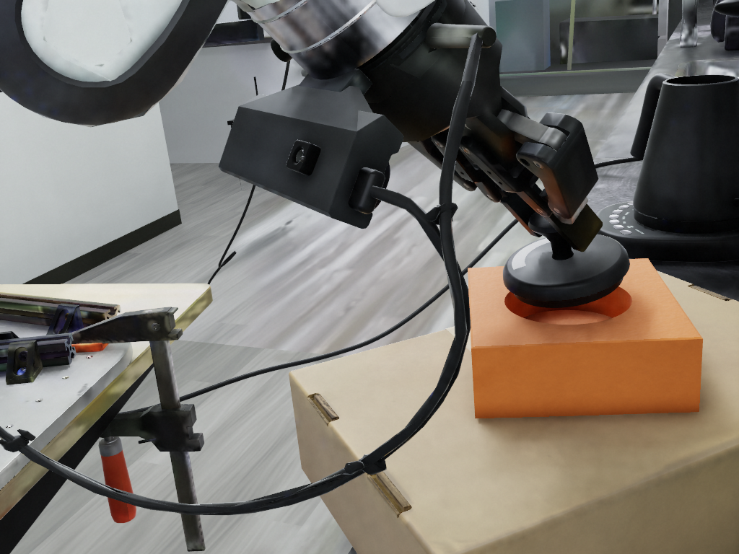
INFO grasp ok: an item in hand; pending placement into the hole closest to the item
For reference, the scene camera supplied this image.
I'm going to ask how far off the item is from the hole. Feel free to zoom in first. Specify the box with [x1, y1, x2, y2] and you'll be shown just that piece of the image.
[460, 130, 700, 370]
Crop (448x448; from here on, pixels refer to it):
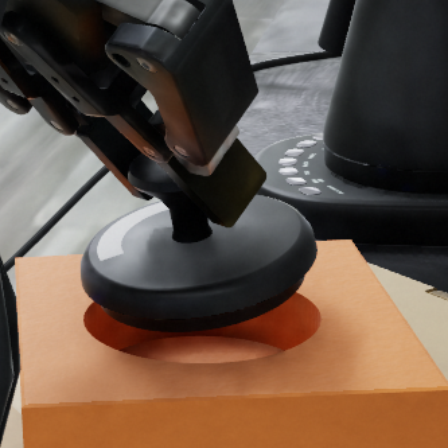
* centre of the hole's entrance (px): (200, 316)
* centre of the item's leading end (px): (199, 280)
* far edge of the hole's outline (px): (199, 275)
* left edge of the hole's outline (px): (83, 316)
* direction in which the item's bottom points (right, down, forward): [0.24, 0.88, 0.41]
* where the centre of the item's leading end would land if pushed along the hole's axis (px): (199, 315)
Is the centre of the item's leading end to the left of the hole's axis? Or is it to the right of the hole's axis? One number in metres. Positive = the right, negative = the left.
0.000
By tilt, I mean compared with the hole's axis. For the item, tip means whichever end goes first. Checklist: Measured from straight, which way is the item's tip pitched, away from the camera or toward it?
The tip is pitched 7° away from the camera.
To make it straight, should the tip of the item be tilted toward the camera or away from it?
The tip should be tilted 7° toward the camera.
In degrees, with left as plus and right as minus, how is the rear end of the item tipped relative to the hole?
+7°
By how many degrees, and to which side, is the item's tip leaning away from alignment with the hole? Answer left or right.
7 degrees, right
